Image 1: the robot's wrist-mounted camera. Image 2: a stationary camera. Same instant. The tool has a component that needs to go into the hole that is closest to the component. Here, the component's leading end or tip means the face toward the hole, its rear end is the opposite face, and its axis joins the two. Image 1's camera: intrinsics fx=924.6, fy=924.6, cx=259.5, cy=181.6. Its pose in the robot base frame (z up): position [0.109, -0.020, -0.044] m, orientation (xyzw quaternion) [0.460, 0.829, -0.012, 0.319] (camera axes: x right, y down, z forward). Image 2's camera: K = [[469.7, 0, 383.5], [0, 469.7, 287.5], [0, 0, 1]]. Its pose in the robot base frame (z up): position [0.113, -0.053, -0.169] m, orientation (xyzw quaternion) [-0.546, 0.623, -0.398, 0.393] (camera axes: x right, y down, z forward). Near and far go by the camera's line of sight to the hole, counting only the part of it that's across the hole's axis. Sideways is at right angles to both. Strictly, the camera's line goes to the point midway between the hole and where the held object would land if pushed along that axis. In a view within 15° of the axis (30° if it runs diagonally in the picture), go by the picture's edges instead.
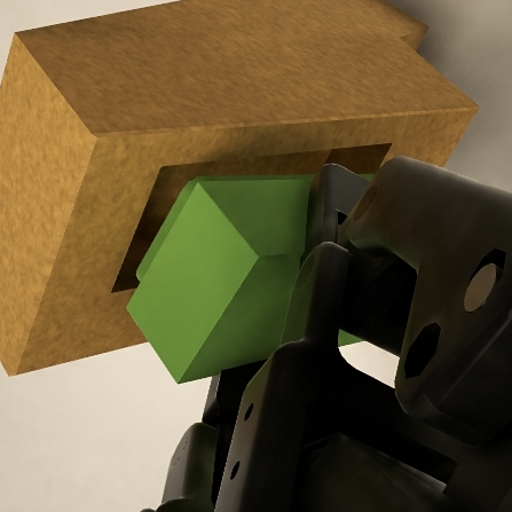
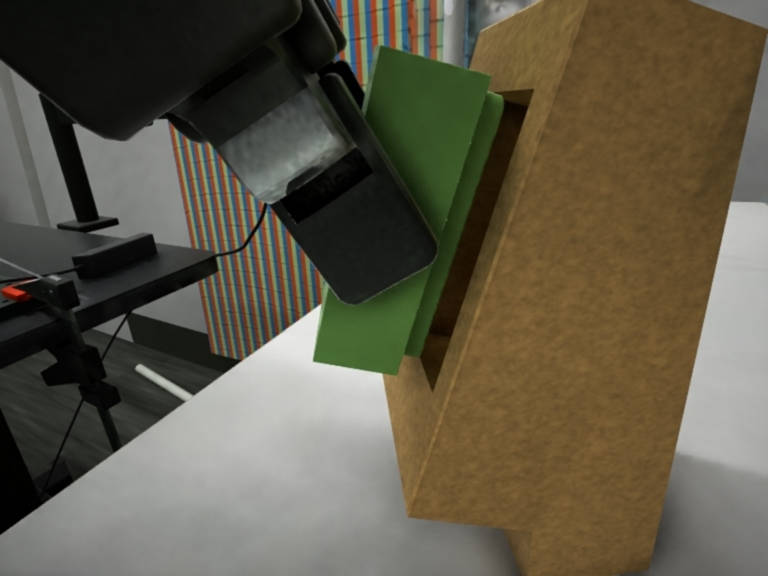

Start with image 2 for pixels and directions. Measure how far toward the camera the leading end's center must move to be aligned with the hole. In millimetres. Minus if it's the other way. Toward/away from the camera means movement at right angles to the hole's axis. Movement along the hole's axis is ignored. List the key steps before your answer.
Image 2: leading end at (446,226), hole at (457,237)
Image 1: leading end at (264,221), hole at (260,213)
Let g be the gap along the axis, d the offset away from image 2's camera, and s the offset downward in image 2
s ≈ -1.9 mm
In image 2 it looks 3.0 mm out along the axis: 0.95 g + 0.3 d = 3.0
In image 1 it looks -0.5 mm across the axis (right is positive): -0.63 d + 0.77 s = -0.5
Solving: g = 3.6 mm, d = -1.5 mm
Final answer: -1.5

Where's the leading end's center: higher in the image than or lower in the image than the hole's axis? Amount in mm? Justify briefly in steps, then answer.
Leading end at (446,226), hole at (457,237)
Gap along the axis ≈ 3.6 mm
Pushed straight in, it lands at (461,229)
Its miss has a component of 8.3 px up in the image
Scale that way ≈ 4.37 px/mm
Offset = 8.3 / 4.37 = 1.9 mm
Final answer: 1.9 mm higher

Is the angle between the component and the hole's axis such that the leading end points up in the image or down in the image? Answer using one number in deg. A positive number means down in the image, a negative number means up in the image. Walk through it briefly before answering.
Leading end at (446,226)
10 mm back along its center line: (404,216)
If it were straight, that would be at (405,216)
The difference has a component of 0.5 px down in the image
At about 4.51 px/mm, that's 0.5 / 4.51 = 0.1 mm
Its rear end leans asin(0.1 / 10) = 1° that way, so its leading end points up in the image
Final answer: -1

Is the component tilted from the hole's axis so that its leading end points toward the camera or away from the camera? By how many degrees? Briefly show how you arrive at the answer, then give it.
If it were straight, the component would be seen about 74° from end-on
It's seen about 76° from end-on
Its rear end leans 76 - 74 = 2° away from the camera, so its leading end points toward the camera
Final answer: 2 deg toward

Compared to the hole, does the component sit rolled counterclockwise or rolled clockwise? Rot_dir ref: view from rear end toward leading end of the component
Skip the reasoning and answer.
clockwise
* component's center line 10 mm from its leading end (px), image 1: (292,254)
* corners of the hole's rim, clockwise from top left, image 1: (161,166), (392,142), (334,247), (110,293)
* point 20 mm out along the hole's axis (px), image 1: (315,277)
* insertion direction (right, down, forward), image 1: [-0.56, -0.63, 0.54]
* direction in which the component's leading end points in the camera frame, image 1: [-0.56, -0.65, 0.51]
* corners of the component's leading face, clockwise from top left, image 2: (475,86), (508,98), (418,363), (408,306)
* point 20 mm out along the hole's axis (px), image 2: (374,218)
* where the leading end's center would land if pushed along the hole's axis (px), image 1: (255,210)

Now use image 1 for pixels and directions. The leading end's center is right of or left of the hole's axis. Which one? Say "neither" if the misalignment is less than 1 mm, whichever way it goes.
neither

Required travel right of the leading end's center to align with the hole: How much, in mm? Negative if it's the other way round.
0.5
